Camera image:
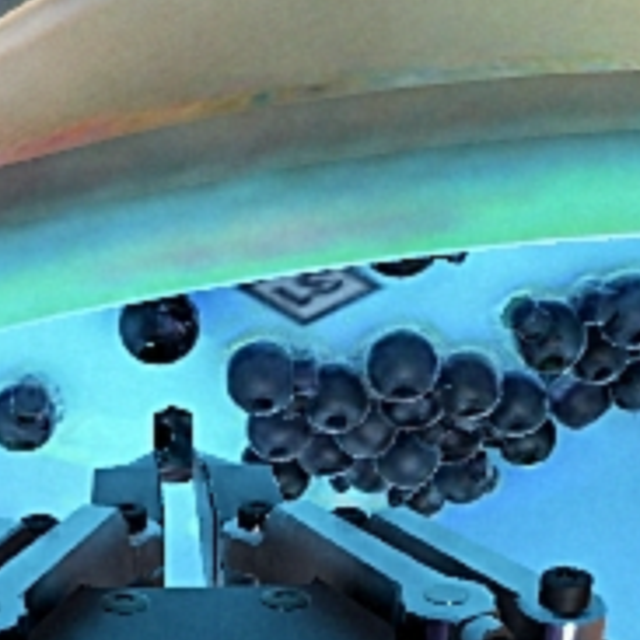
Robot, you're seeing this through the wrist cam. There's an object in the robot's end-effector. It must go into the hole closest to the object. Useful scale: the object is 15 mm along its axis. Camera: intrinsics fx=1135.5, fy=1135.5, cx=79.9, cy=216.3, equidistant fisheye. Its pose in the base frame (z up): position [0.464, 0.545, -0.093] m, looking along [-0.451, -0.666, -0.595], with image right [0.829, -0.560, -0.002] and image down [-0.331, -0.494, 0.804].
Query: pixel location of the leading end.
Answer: (172, 407)

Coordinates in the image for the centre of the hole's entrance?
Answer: (160, 352)

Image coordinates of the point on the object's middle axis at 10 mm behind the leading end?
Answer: (173, 451)

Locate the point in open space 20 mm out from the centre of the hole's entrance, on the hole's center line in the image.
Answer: (163, 436)

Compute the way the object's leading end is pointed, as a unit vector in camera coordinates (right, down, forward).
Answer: [0.01, -0.81, 0.59]

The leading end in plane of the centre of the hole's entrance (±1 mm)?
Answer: no

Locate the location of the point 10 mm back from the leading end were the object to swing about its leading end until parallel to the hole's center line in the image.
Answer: (174, 451)

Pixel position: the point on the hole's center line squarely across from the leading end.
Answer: (162, 413)

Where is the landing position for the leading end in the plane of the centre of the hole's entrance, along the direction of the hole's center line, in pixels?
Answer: (169, 346)

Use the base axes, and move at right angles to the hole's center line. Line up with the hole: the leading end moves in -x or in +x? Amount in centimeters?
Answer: -x, 0.30 cm

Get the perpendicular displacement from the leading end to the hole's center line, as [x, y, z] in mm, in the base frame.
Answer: [-3.0, -1.1, 0.0]

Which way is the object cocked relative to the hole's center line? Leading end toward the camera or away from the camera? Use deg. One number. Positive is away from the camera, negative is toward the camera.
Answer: 0

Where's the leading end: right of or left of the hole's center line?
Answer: right

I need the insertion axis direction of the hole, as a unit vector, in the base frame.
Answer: [0.00, 0.00, -1.00]

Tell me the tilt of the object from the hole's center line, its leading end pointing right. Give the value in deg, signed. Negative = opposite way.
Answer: 0

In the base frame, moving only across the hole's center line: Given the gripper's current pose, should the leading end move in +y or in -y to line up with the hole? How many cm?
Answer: -y, 0.11 cm

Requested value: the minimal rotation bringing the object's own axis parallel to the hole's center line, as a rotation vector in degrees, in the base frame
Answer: [0, 0, 0]

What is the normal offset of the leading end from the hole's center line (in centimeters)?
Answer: 0.32 cm

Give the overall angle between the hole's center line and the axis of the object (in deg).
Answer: 0°
